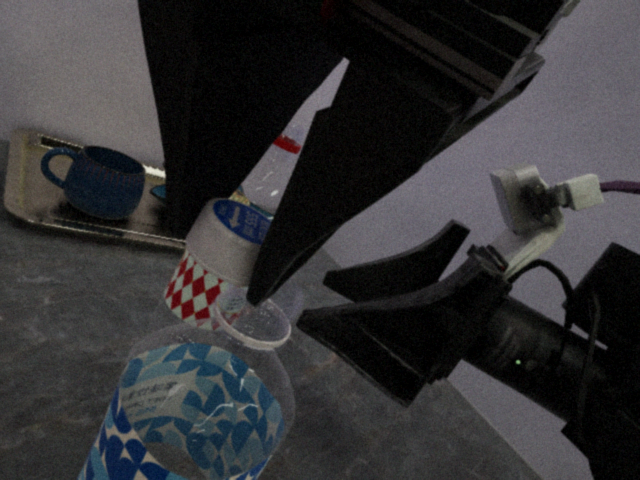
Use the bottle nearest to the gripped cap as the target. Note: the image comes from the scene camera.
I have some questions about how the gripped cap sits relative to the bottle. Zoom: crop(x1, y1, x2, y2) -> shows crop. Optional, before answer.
crop(80, 100, 350, 370)
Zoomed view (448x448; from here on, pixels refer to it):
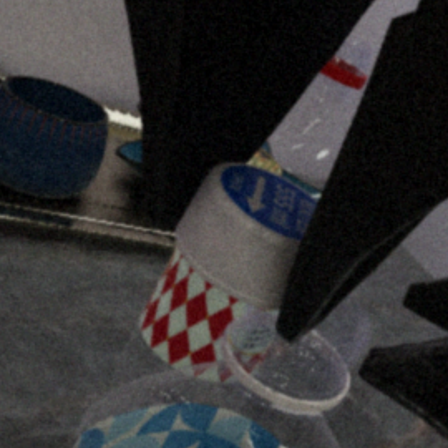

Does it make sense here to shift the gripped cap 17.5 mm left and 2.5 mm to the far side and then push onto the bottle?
No. That move goes the wrong way. Swing the gripped cap's top 4° left and 2° to the far side, pivoting on its bottom. Shift the gripped cap 17.5 mm right and 2.5 mm to the far side. Then push it straight on.
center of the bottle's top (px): (319, 301)
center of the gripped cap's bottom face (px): (245, 259)
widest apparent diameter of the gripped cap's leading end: 150 px
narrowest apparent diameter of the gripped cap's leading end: 72 px
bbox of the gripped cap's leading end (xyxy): [174, 214, 310, 310]
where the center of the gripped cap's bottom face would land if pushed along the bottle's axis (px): (241, 269)
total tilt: 5°
